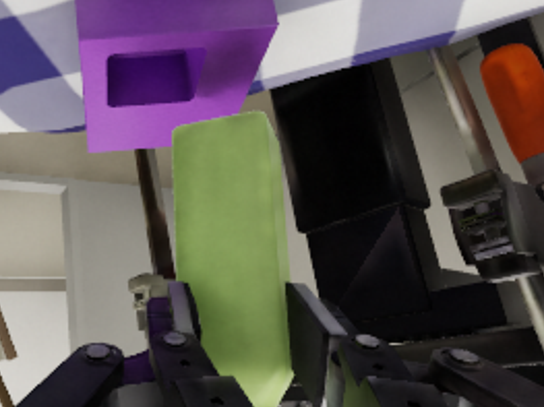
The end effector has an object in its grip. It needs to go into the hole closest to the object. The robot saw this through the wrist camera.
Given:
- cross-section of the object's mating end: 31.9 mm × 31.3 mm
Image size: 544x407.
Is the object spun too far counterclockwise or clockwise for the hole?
Counterclockwise
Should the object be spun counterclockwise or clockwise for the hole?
Clockwise
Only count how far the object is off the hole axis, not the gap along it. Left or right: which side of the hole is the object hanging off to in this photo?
right
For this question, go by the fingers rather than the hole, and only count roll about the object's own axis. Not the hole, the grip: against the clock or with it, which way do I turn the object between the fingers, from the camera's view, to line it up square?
with
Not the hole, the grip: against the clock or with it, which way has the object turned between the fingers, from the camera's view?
against
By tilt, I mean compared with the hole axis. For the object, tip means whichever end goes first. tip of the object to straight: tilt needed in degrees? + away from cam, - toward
+4°
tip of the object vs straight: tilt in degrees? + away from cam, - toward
-4°
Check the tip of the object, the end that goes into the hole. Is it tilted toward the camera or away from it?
Toward the camera
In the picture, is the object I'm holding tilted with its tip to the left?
No
